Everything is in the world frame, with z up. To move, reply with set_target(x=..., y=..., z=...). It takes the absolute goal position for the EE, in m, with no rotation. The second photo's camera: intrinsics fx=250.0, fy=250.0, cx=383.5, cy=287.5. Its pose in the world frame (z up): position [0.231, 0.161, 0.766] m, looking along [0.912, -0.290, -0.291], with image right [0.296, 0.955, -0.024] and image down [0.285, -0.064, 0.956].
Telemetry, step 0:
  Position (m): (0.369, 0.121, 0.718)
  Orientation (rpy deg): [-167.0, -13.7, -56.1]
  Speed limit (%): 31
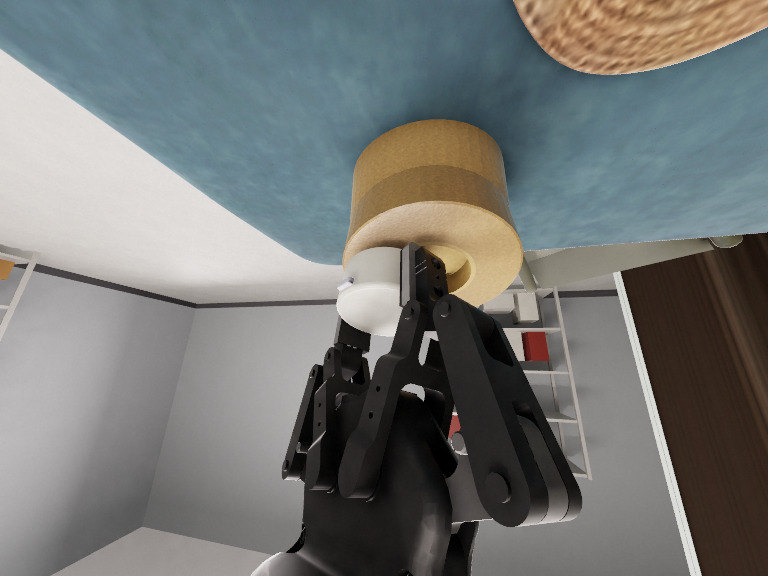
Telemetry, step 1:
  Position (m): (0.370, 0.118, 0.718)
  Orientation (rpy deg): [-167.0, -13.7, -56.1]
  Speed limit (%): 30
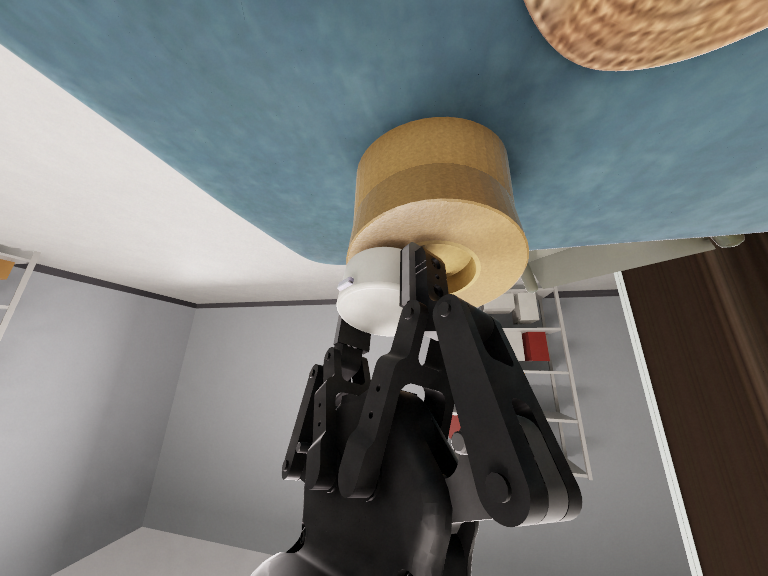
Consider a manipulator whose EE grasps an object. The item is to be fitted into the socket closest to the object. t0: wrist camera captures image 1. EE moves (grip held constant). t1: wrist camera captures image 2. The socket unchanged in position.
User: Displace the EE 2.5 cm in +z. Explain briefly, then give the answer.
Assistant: Now at (0.370, 0.118, 0.718)
Move by (0.000, 0.000, 0.025)
x: 0.370 + 0.000 = 0.370
y: 0.118 + 0.000 = 0.118
z: 0.718 + 0.025 = 0.743
Answer: set_target(x=0.370, y=0.118, z=0.743)
